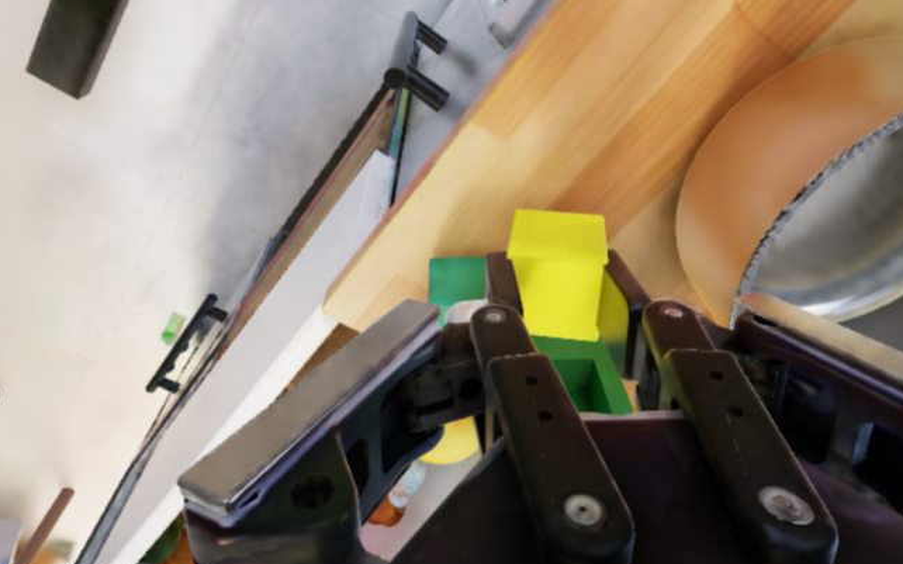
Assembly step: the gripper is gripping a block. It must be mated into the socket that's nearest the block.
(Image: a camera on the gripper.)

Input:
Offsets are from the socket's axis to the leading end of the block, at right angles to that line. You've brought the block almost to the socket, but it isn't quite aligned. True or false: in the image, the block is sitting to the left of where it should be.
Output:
True
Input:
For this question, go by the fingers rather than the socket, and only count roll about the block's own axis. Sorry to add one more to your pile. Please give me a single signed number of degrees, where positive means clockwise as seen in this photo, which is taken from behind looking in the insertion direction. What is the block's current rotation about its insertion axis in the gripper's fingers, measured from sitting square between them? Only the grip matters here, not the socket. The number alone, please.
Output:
10.9
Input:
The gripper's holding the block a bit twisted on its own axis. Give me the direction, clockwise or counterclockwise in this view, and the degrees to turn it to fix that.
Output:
Counterclockwise, 10.9°
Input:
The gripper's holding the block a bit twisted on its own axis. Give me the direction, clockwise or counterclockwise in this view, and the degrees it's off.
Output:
Clockwise, 10.9°
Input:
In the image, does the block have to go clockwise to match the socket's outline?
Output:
No.
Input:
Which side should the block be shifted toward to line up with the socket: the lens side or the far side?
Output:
the far side
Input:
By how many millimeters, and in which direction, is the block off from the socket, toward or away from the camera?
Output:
6.6 mm toward the camera
